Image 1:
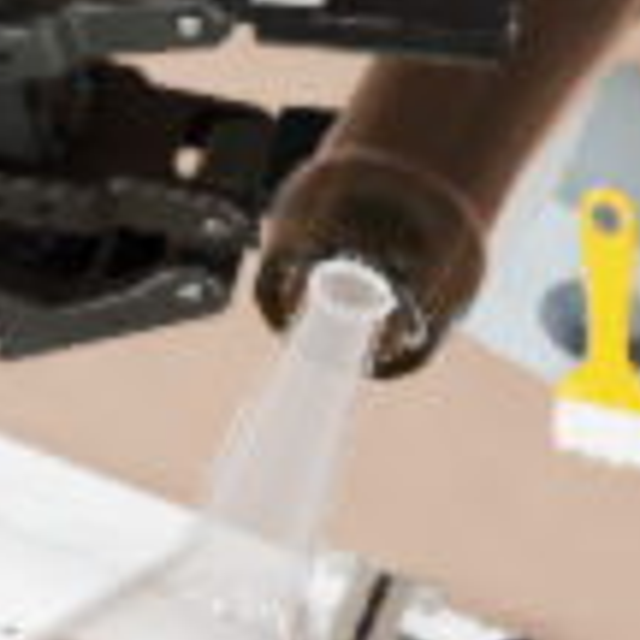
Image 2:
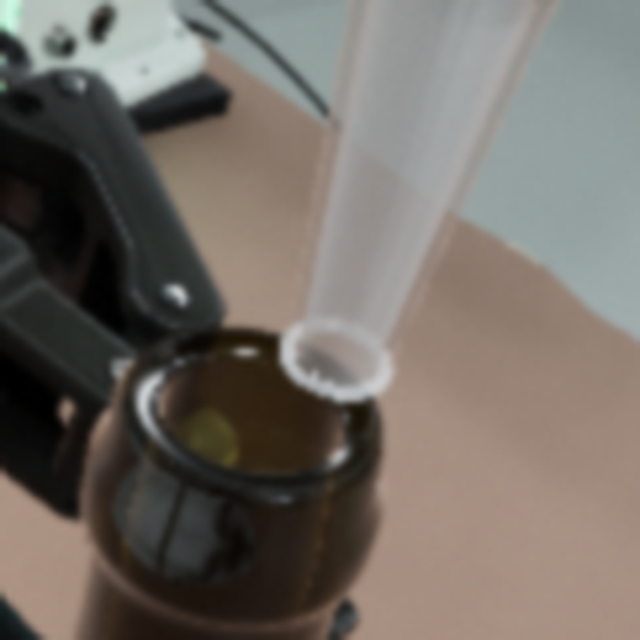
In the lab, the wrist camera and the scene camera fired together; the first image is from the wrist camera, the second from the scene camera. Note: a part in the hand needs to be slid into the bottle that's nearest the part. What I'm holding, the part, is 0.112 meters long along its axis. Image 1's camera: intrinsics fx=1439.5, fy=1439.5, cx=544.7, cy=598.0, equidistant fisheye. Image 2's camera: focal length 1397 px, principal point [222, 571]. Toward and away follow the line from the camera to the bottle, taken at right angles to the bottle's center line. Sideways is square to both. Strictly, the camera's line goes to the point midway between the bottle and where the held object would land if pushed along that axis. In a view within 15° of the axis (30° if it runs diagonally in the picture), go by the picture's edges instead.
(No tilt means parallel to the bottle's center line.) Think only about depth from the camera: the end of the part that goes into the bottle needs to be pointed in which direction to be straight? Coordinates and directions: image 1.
Away from the camera
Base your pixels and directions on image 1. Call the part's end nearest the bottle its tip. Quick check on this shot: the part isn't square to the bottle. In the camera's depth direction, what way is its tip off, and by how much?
Toward the camera, 2°
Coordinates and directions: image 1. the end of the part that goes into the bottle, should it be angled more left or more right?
right
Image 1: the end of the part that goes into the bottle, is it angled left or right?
left
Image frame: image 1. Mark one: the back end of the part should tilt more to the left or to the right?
left
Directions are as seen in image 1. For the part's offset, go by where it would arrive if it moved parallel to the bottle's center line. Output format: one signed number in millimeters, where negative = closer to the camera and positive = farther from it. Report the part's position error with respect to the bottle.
-10.4
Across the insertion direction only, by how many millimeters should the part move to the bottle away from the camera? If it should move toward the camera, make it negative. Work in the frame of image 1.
+10.4 mm
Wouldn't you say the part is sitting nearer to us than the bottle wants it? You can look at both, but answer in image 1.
Yes
